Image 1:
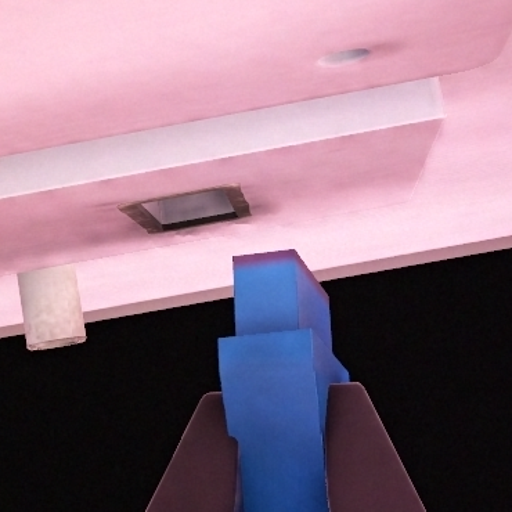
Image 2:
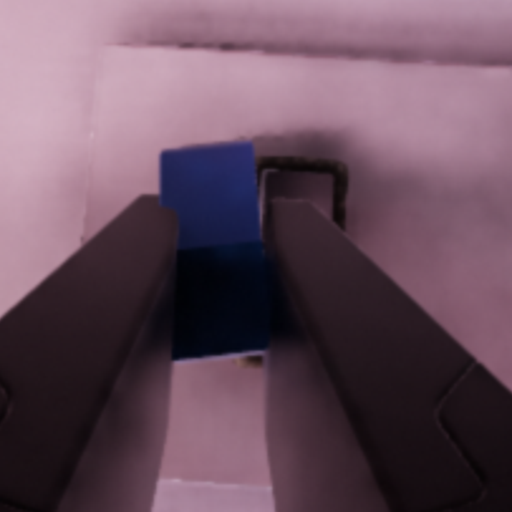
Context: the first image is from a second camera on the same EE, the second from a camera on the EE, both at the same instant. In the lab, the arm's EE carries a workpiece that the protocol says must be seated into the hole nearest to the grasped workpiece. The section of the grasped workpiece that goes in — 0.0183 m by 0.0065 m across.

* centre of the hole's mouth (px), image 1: [190, 211]
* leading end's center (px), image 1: [283, 277]
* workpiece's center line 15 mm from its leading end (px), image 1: [290, 416]
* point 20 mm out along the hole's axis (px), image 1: [223, 399]
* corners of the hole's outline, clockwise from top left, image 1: [134, 205], [223, 188], [238, 216], [162, 230]
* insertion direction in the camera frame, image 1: [-0.17, -0.97, 0.14]
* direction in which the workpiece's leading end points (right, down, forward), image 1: [-0.04, -0.94, 0.34]
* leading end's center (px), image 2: [217, 224]
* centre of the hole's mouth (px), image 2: [292, 260]
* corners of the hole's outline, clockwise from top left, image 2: [260, 168], [335, 173], [325, 356], [248, 351]
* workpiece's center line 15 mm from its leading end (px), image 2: [216, 263]
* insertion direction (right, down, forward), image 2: [0.04, 0.20, 0.98]
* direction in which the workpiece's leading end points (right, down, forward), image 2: [-0.07, -0.02, 1.00]
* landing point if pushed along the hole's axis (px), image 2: [224, 222]
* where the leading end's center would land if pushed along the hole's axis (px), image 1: [269, 202]
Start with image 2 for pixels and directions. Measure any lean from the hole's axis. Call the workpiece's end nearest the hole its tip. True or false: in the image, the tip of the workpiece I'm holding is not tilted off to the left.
False
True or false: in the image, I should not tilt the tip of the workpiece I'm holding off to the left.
True
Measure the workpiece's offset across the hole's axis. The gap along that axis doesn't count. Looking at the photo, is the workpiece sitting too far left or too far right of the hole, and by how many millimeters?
Too far left, 8.0 mm
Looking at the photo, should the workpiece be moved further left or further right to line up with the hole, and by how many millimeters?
Further right, 8.0 mm
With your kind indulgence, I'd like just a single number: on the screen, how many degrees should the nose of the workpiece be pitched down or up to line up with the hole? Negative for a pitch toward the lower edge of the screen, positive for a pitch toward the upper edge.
-13°
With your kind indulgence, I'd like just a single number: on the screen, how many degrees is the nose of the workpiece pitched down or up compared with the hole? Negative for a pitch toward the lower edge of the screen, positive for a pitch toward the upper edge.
+13°
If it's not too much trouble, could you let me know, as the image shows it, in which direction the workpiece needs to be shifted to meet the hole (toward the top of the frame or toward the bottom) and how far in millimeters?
Toward the bottom of the frame, 4.4 mm
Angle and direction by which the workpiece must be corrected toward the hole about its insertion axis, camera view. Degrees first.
9° clockwise
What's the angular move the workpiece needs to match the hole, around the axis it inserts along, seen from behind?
9 degrees clockwise
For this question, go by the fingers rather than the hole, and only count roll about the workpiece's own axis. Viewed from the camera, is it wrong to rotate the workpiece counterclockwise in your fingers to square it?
Yes
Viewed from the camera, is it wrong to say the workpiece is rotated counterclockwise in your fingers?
No
